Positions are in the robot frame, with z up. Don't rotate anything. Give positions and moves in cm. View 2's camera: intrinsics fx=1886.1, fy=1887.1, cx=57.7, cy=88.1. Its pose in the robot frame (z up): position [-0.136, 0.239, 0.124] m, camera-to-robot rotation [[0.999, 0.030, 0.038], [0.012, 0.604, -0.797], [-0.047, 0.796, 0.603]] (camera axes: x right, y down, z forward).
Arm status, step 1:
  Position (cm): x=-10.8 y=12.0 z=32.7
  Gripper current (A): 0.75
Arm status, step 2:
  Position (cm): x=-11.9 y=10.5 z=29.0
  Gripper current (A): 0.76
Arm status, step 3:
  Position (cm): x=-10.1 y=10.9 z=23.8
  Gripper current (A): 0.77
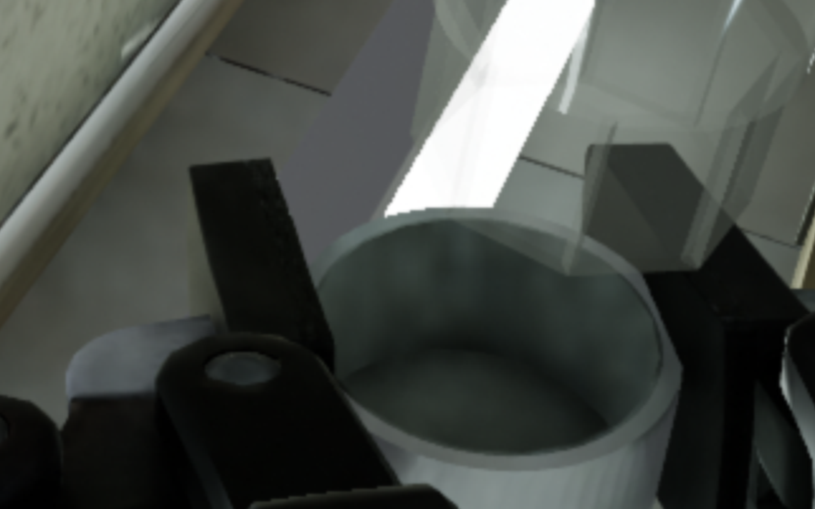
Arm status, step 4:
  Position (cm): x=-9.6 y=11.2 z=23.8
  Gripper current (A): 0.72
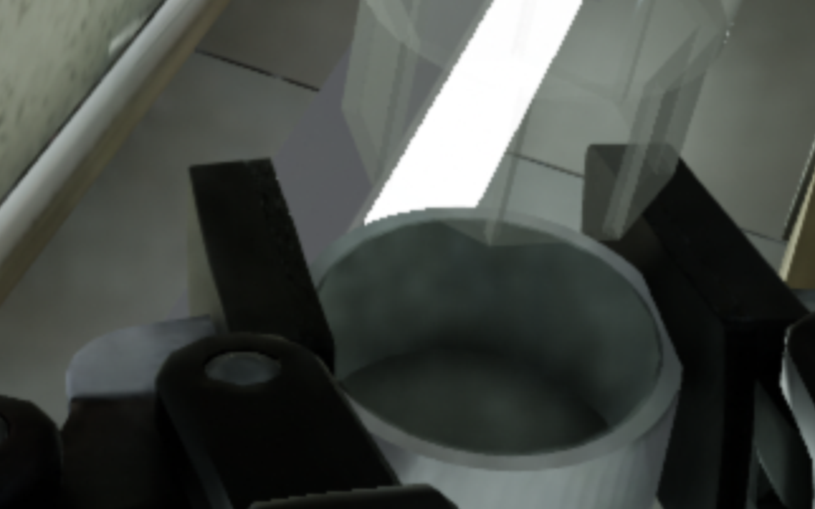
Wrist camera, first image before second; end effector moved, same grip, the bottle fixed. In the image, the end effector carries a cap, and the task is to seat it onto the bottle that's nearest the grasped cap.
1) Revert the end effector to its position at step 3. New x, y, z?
x=-10.1 y=10.9 z=23.8

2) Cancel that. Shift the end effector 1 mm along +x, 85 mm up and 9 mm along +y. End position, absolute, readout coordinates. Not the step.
x=-9.5 y=12.1 z=32.3
